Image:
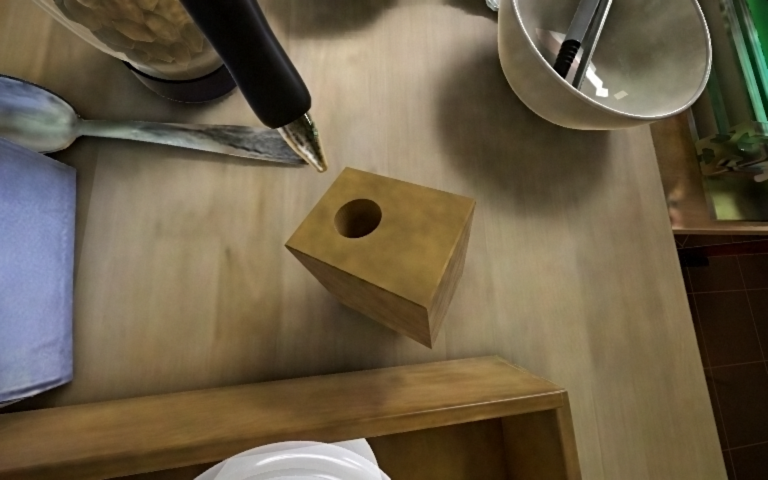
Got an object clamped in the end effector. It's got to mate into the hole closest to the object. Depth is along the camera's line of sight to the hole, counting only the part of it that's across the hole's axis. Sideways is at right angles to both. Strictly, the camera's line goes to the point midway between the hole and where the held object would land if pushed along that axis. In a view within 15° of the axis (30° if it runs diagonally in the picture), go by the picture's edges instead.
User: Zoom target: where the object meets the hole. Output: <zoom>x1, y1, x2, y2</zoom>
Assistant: <zoom>140, 0, 490, 350</zoom>
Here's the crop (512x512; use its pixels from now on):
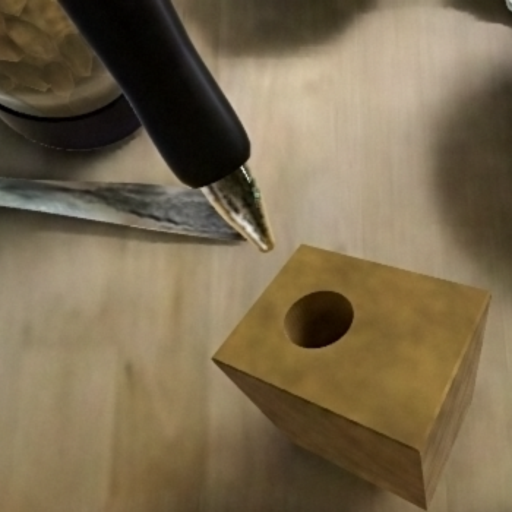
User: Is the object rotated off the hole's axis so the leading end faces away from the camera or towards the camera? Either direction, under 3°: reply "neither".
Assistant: towards
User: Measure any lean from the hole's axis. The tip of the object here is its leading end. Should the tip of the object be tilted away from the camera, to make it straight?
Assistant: Yes
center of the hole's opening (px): (318, 318)
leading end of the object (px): (268, 248)
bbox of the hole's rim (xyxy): [283, 290, 353, 348]
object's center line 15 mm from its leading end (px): (216, 163)
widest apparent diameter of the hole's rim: 72 px
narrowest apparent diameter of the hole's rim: 55 px
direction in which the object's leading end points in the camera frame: [0.35, 0.65, 0.67]
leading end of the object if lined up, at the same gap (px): (286, 245)
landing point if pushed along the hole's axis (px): (303, 320)
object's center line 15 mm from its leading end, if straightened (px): (229, 167)
